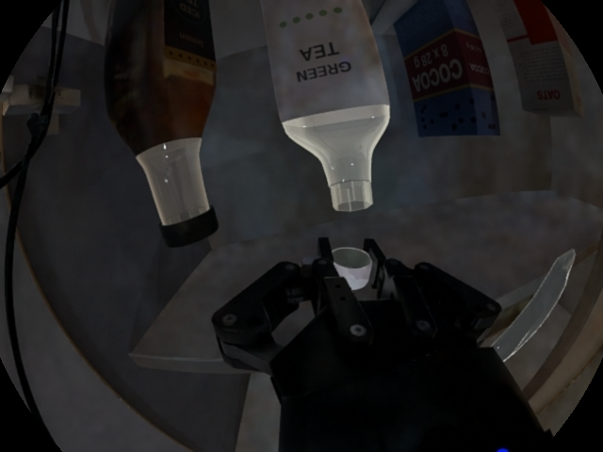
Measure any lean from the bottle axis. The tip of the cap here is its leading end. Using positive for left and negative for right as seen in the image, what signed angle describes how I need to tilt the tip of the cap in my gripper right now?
12°
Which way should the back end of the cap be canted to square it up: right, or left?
It should be canted right.
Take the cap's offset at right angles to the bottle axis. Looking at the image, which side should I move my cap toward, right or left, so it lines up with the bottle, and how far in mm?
Right, 4.8 mm
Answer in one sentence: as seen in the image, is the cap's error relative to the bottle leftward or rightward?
Its error is leftward.
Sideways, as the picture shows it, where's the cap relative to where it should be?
Too far left
